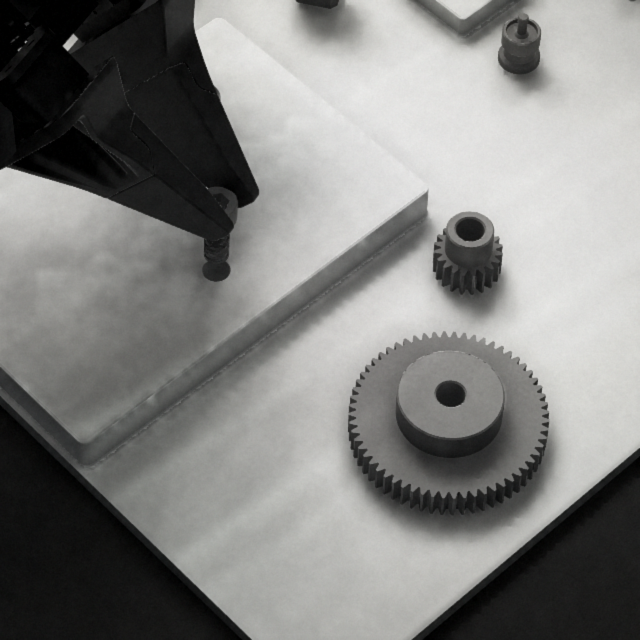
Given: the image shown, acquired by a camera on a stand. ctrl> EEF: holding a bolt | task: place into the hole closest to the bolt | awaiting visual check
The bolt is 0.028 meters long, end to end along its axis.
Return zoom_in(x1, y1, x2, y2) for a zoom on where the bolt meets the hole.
zoom_in(150, 220, 250, 320)
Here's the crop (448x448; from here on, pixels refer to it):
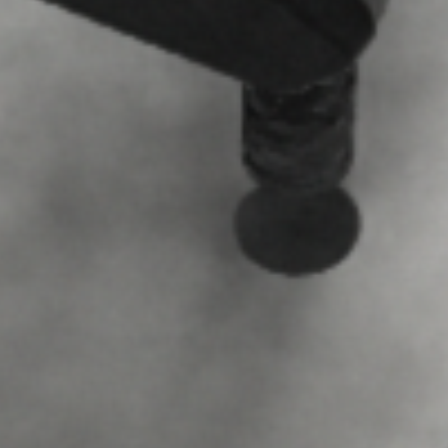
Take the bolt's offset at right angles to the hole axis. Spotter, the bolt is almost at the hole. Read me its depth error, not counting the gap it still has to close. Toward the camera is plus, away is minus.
-3.7 mm
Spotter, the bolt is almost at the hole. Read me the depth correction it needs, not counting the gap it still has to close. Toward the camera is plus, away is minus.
+3.7 mm
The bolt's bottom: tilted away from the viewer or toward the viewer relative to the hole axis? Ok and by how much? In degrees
away, 2 deg
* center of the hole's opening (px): (297,224)
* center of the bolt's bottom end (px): (298,155)
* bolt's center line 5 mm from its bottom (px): (298,114)
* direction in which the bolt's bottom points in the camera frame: [-0.04, 0.56, 0.83]
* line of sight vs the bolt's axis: 36 deg
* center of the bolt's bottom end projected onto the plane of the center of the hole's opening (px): (299,183)
